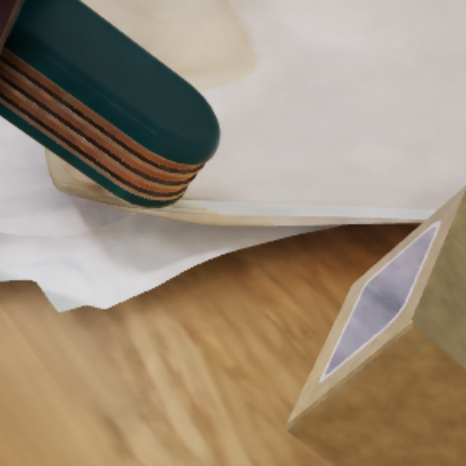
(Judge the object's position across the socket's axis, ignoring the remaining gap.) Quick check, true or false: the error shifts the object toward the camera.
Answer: False
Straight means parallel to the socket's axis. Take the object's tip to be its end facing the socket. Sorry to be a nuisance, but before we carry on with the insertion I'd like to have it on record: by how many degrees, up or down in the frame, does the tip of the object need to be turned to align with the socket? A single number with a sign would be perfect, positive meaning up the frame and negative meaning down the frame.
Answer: -3°
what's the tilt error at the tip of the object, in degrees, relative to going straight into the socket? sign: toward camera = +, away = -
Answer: +3°
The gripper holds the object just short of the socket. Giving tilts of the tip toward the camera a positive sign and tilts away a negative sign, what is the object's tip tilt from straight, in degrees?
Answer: +3°
